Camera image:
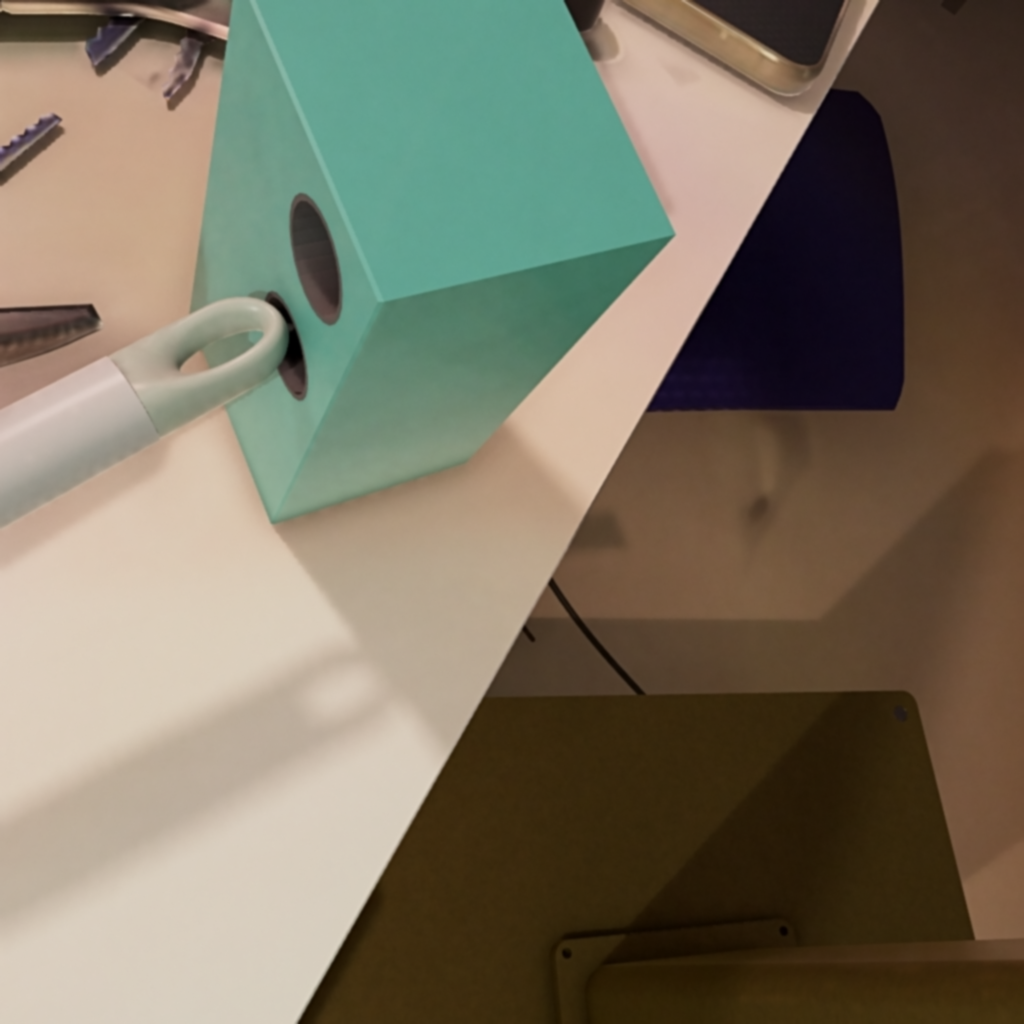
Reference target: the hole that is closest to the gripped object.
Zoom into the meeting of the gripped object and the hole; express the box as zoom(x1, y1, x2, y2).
zoom(0, 30, 490, 520)
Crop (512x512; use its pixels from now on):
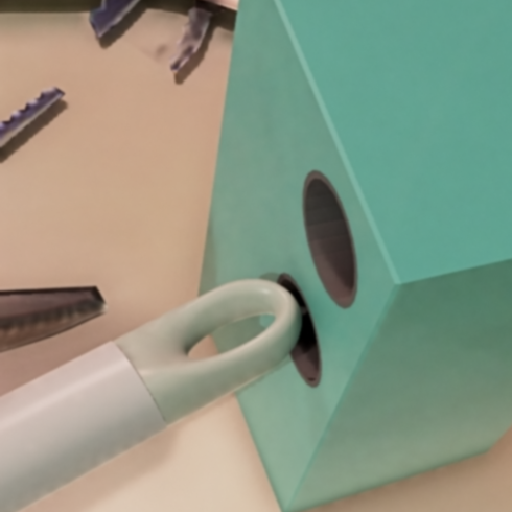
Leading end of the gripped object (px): (295, 301)
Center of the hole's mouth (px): (298, 330)
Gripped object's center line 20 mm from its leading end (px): (170, 368)
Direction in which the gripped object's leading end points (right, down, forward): [0.77, -0.52, 0.35]

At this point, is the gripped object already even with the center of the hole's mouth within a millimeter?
Yes
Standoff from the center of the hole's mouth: 0.8 mm
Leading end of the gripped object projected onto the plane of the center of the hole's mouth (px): (300, 300)
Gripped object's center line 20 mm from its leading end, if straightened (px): (154, 333)

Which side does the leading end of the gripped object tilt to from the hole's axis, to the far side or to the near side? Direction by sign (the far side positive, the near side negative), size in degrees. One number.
-0.9

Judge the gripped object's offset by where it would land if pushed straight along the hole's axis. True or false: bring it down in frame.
True

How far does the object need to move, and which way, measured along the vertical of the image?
4.1 mm toward the bottom

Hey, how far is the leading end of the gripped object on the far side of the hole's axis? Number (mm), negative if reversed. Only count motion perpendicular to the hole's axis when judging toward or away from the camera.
-5.0

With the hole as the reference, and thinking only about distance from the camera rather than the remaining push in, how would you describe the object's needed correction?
Further from the camera

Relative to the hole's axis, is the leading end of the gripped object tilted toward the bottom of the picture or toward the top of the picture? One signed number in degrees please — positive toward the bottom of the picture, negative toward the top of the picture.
-14.4

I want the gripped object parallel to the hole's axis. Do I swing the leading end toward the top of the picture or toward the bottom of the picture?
Down
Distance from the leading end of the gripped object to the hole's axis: 6.5 mm
